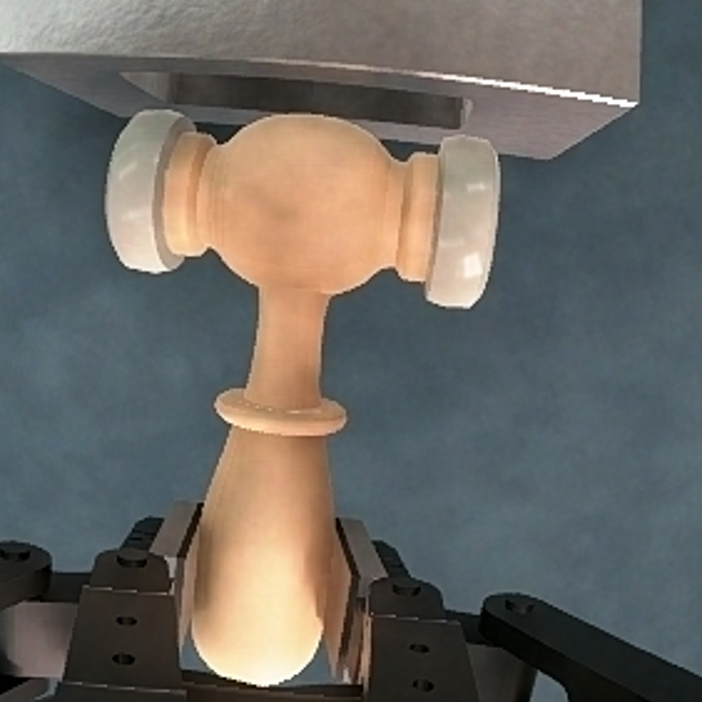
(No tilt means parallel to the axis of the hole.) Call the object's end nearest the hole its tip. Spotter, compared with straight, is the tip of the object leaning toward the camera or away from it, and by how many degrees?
Away from the camera, 3°
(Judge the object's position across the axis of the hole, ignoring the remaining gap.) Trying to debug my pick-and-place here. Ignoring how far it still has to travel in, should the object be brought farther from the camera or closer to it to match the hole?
Farther
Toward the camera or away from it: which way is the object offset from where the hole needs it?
Toward
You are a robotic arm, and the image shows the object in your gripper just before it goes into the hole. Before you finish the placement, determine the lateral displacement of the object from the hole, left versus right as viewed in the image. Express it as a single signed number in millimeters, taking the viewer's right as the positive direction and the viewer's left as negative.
+3.4 mm
